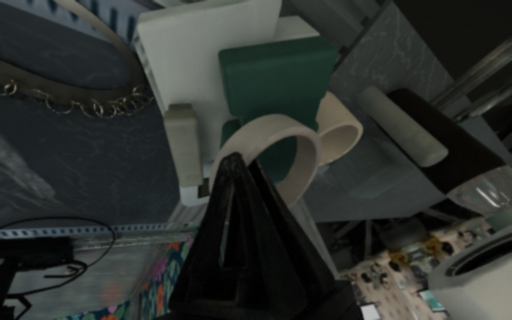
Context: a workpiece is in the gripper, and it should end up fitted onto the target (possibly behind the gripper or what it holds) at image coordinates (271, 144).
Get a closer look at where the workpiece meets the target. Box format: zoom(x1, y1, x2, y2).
zoom(140, 0, 440, 300)
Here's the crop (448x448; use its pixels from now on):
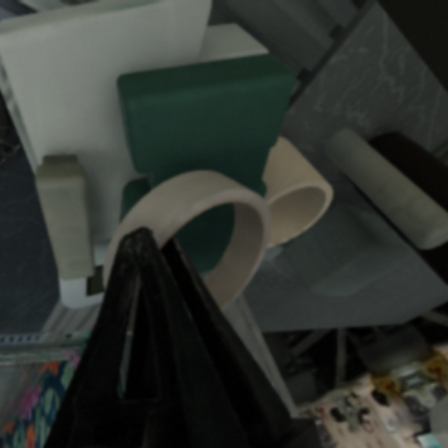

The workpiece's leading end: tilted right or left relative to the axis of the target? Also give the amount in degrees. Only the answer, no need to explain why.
21.8° left

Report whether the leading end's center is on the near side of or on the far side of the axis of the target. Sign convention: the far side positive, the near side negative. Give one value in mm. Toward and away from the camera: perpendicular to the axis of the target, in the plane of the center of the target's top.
-14.8

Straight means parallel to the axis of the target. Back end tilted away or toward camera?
toward

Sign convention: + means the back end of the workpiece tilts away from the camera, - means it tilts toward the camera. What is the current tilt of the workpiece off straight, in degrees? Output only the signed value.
-5.7

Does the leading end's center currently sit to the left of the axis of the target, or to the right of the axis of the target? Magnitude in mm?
15.8 mm left
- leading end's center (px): [181, 250]
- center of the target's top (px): [196, 216]
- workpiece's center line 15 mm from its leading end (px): [198, 266]
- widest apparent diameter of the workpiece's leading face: 171 px
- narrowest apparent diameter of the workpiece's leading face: 106 px
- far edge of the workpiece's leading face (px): [202, 288]
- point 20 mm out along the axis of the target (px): [207, 240]
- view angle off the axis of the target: 51.3°
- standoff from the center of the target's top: 29.7 mm
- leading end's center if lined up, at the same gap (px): [213, 252]
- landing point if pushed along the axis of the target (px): [166, 211]
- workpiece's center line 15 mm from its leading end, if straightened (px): [189, 273]
